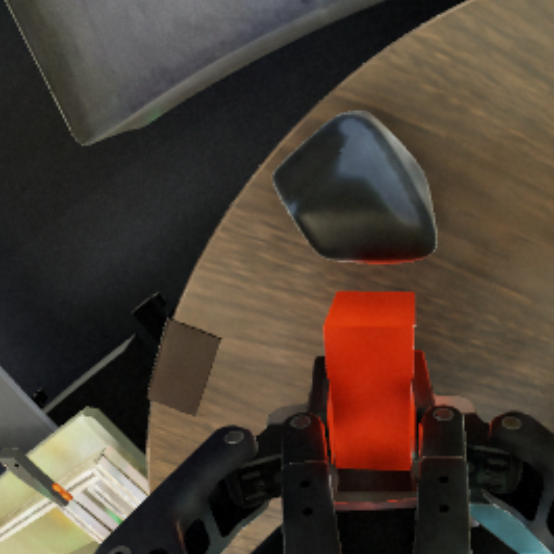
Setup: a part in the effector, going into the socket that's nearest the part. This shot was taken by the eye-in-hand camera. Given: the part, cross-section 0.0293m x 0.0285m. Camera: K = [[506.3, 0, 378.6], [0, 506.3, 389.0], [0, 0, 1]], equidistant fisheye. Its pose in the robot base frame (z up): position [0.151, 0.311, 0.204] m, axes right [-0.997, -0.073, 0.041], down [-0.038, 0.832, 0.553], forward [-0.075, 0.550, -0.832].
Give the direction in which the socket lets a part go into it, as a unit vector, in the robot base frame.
[-0.04, 1.00, 0.00]
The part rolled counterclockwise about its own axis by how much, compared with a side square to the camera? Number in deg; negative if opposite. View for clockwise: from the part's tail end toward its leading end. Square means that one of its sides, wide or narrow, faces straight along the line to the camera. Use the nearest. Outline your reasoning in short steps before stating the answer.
Across its leading end, its midline runs from [339, 444] to [411, 446]
Square to the camera, that would run from [339, 446] to [411, 444]
So it's rolled about 5° clockwise
=> -5
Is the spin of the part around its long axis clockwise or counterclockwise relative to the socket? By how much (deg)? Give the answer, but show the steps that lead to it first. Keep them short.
Across its leading end, its midline runs from [339, 444] to [411, 446]
Matched to the socket, that would run from [339, 447] to [411, 444]
So it's rolled about 7° clockwise
=> clockwise, 7°
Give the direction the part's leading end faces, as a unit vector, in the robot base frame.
[-0.09, 1.00, 0.01]
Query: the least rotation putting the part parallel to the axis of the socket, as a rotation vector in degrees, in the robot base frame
[-1, 0, -3]
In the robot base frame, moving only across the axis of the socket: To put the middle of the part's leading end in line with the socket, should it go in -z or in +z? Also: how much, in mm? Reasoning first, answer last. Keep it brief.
Move right ≈ 0.3 mm, along [-1.00, -0.04, 0.07]
Move away from the camera ≈ -8.8 mm, along [-0.07, 0.00, -1.00]
z: 0.3 × 0.07 + -8.8 × -1.0 = 8.8 mm
=> +z, 8.8 mm
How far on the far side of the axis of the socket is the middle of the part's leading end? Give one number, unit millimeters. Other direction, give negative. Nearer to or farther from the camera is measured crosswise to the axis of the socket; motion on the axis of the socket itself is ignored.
8.8
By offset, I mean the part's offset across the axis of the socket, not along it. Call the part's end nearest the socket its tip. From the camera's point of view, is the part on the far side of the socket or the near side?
The far side
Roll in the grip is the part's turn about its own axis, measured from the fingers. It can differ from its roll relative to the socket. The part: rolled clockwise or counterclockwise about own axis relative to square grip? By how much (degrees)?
clockwise, 7°
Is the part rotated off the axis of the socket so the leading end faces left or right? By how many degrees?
right, 3°
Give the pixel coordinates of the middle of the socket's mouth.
[375, 464]
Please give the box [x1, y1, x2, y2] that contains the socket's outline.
[336, 439, 418, 492]
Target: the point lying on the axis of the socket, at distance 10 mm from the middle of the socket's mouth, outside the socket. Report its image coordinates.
[376, 444]
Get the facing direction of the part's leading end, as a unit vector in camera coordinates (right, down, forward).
[0.02, 0.84, 0.55]
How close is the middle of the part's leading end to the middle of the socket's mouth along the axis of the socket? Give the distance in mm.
1.8 mm
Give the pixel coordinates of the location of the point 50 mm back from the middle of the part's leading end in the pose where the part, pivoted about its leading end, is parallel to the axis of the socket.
[380, 332]
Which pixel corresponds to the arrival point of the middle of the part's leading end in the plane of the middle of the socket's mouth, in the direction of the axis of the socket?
[375, 449]
